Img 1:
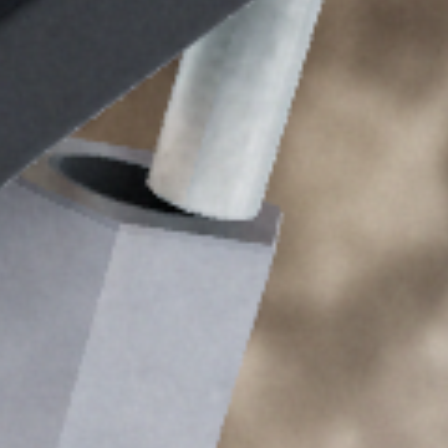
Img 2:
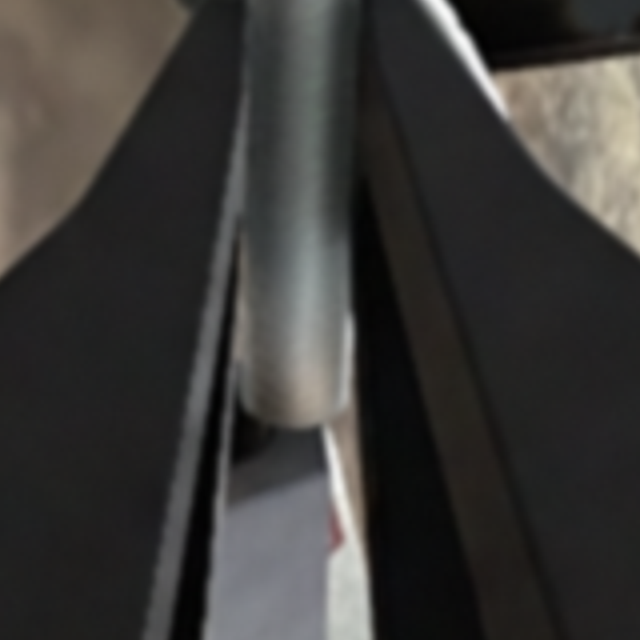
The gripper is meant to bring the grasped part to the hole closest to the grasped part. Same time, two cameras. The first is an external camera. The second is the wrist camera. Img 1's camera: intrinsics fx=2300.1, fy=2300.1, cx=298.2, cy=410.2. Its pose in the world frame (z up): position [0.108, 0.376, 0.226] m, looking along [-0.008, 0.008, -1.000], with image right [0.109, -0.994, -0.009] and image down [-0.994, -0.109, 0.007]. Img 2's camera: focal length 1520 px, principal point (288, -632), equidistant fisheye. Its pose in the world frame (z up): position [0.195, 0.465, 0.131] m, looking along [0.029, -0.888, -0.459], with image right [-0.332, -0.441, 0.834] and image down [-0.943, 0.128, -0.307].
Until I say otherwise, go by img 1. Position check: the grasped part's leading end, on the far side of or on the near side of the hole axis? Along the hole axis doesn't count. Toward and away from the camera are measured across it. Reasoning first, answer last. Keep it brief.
Img 1: leading end at (199, 207), hole at (138, 185)
Img 2: leading end at (293, 405), hole at (185, 424)
Let g be the gap along the axis, d the offset away from img 1's camera, and s the offset to the right in img 1
s ≈ 4.7 mm
In img 1 it looks -0.3 mm out along the axis: 0.97 g + 0.23 d = -0.3
In img 2 it looks 8.5 mm across the axis (right is positive): -0.88 d + 0.48 s = 8.5
Solving: g = 1.4 mm, d = -7.1 mm
=> near side

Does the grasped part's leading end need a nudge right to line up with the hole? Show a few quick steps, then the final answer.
Leading end at (199, 207), hole at (138, 185)
Gap along the axis ≈ 1.4 mm
Pushed straight in, it lands at (194, 225)
Its miss has a component of 64.3 px right
Scale that way ≈ 13.58 px/mm
Offset = 64.3 / 13.58 = 4.7 mm
=> no
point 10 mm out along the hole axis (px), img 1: (174, 58)
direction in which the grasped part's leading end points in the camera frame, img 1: [-0.29, 0.90, 0.32]
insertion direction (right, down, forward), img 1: [-0.28, 0.91, 0.30]
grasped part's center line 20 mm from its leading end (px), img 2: (302, 197)
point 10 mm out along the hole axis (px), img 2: (184, 325)
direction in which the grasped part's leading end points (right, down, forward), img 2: [-0.03, 1.00, -0.06]
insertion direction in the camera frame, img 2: [-0.02, 1.00, -0.06]
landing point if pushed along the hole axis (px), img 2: (293, 418)

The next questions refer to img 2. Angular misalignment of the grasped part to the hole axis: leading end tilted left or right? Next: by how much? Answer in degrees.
1° left
